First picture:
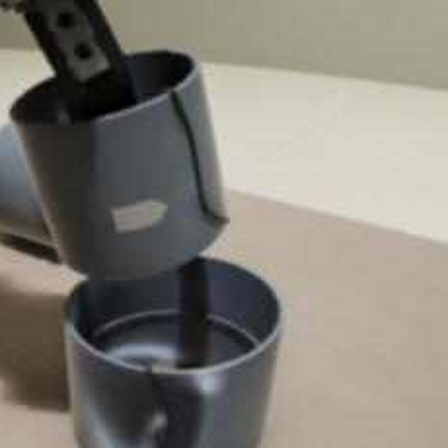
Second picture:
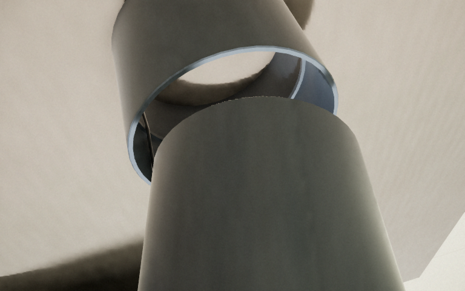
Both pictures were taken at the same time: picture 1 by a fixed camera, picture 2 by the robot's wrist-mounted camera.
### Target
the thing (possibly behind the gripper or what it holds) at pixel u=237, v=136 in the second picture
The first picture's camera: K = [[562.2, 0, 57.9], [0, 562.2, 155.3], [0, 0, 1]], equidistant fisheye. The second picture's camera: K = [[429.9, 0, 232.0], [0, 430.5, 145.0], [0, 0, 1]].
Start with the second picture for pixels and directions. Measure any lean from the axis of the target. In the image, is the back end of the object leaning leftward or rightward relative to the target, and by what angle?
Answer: Leftward, 13°
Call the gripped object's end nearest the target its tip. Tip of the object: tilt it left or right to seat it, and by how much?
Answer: Left by 13°
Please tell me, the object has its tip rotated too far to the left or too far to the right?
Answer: Too far to the right.
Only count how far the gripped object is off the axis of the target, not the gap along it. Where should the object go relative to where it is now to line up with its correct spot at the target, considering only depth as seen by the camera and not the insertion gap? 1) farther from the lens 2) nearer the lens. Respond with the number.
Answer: 1
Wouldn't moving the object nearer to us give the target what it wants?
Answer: No
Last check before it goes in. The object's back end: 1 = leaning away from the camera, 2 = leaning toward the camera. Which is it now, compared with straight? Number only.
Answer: 2
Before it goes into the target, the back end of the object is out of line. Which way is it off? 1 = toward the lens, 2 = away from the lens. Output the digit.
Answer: 1
